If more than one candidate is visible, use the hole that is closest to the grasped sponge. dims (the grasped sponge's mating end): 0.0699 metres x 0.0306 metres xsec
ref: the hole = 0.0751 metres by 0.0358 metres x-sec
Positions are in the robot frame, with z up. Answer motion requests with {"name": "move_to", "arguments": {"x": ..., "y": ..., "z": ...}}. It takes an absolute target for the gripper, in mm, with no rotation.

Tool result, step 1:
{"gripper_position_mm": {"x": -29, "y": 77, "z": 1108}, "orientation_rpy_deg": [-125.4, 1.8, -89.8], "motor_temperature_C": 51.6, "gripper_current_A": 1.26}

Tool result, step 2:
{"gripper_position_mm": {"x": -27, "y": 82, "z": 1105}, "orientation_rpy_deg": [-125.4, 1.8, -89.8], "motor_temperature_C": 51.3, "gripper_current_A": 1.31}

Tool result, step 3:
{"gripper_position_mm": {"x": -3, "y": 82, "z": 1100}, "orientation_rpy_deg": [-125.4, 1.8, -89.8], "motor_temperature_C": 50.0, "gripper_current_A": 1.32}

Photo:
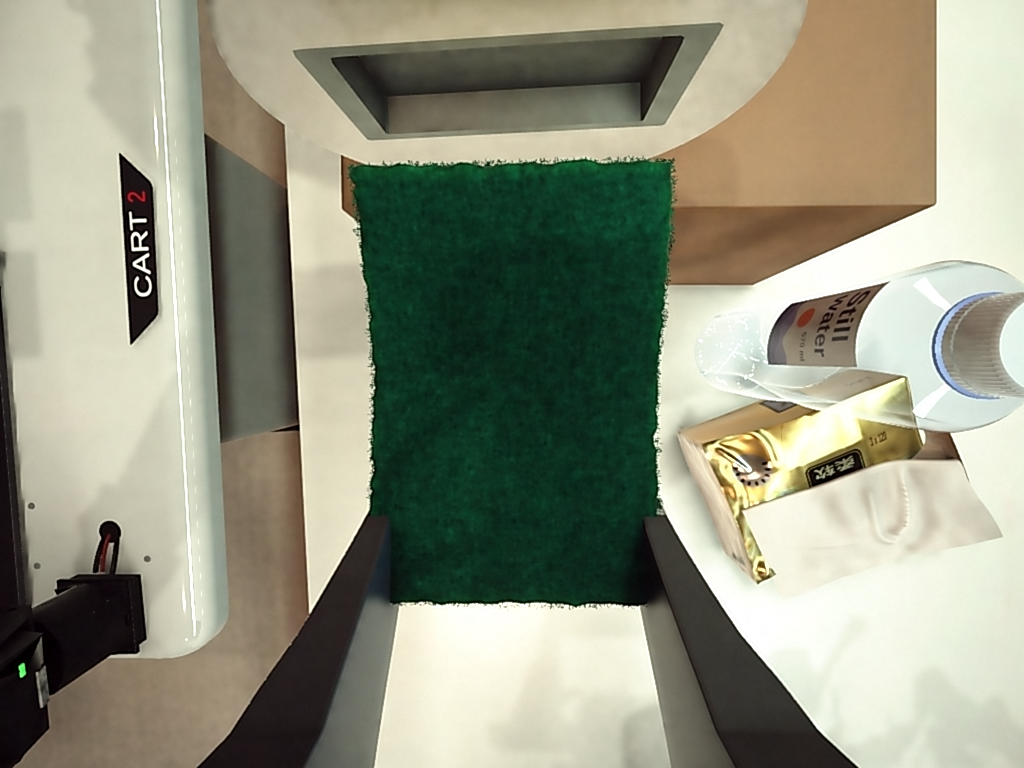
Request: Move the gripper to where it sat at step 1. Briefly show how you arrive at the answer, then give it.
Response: Now at {"x": -3, "y": 82, "z": 1100}
Move by {"x": -26, "y": -5, "z": 8}
x: -3 - 26 = -29
y: 82 - 5 = 77
z: 1100 + 8 = 1108
Answer: {"name": "move_to", "arguments": {"x": -29, "y": 77, "z": 1108}}
